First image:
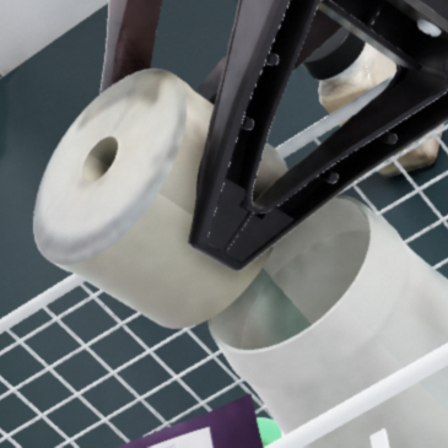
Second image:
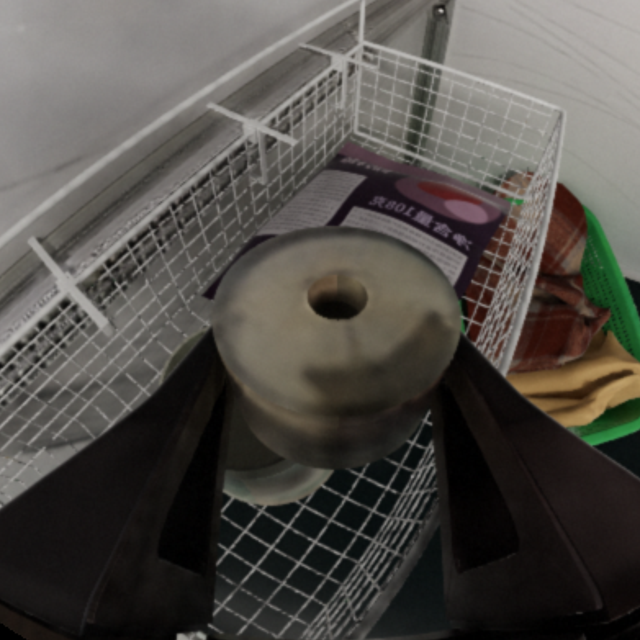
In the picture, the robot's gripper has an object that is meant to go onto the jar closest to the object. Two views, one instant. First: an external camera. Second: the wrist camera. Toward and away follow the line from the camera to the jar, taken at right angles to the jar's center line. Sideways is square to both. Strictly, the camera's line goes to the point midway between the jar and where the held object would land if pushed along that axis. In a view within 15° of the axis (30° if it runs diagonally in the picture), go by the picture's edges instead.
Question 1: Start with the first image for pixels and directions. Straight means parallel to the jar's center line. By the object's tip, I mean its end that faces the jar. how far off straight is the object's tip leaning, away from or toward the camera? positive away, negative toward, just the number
+2°
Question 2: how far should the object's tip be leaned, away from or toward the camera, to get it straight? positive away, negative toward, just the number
-2°
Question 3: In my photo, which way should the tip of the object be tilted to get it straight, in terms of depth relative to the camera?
Toward the camera
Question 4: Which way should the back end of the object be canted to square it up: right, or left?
It should be canted right.
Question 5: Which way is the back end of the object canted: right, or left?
It's canted left.
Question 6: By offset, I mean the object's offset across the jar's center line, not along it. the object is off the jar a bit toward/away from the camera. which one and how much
away, 25 mm
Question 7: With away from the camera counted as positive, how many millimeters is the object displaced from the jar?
25 mm
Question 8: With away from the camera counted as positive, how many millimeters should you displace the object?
-25 mm
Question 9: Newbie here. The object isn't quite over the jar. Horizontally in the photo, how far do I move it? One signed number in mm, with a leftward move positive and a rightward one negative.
-7 mm
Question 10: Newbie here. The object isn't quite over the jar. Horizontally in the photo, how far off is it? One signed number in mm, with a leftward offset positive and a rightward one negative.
+7 mm
